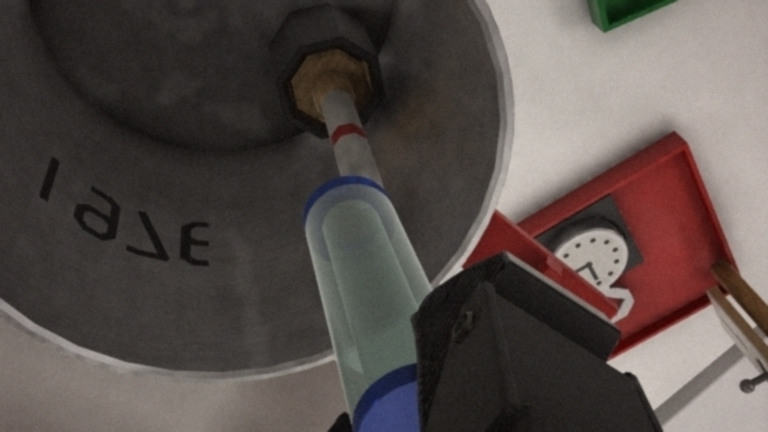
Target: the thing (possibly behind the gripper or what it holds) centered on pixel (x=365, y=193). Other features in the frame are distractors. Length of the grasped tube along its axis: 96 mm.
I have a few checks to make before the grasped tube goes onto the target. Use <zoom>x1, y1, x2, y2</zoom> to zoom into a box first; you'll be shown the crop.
<zoom>250, 120, 460, 330</zoom>
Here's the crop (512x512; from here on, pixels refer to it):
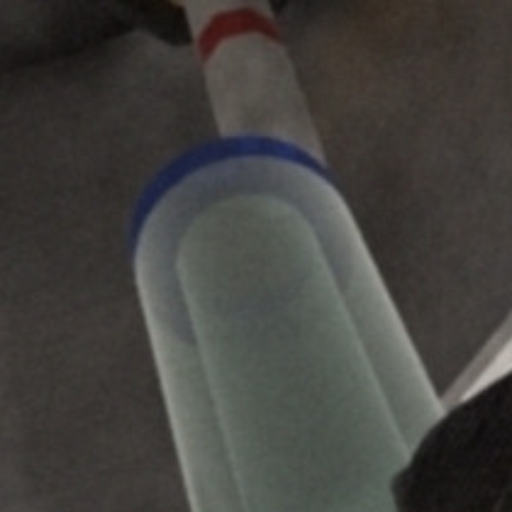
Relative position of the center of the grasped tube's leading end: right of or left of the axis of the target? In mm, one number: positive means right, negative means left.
-7.3
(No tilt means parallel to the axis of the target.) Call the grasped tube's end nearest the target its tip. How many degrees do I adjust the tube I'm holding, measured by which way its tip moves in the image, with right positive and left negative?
2°
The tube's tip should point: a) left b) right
b
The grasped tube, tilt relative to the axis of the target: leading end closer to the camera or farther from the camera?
Farther
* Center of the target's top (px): (282, 180)
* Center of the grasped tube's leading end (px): (239, 235)
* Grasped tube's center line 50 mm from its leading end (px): (316, 454)
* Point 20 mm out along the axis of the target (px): (309, 265)
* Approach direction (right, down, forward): [-0.19, -0.54, 0.82]
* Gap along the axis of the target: 9.0 mm
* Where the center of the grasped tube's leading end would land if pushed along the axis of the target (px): (228, 197)
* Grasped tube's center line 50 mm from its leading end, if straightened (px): (309, 493)
